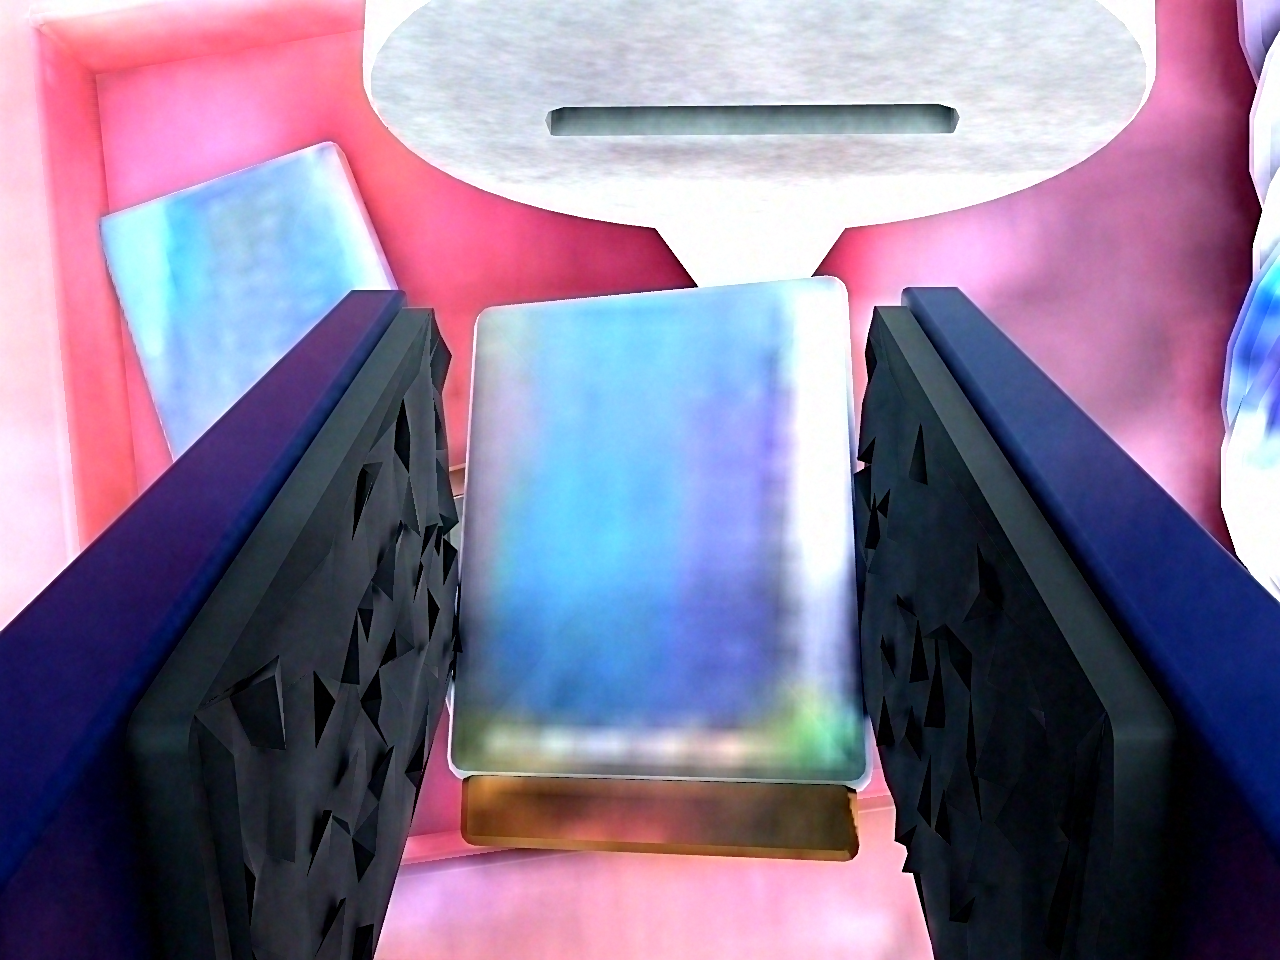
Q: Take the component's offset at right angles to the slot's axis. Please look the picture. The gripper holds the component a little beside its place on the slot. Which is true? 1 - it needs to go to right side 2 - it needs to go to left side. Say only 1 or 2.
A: 1
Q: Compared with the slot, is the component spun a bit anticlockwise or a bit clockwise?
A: anticlockwise
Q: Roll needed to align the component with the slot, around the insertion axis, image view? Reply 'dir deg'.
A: cw 3.0
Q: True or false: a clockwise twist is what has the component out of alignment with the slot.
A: False
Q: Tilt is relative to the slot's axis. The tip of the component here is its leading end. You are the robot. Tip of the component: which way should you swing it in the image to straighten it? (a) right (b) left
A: a
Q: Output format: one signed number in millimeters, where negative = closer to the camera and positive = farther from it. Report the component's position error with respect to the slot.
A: 2
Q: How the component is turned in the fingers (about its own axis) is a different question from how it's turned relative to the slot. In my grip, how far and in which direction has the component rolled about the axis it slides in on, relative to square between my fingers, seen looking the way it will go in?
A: 6.7° counterclockwise
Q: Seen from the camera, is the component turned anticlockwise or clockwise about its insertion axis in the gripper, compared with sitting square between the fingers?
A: Anticlockwise
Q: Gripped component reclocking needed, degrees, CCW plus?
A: -6.7°
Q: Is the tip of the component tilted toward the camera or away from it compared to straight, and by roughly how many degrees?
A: Away from the camera, 11.1°
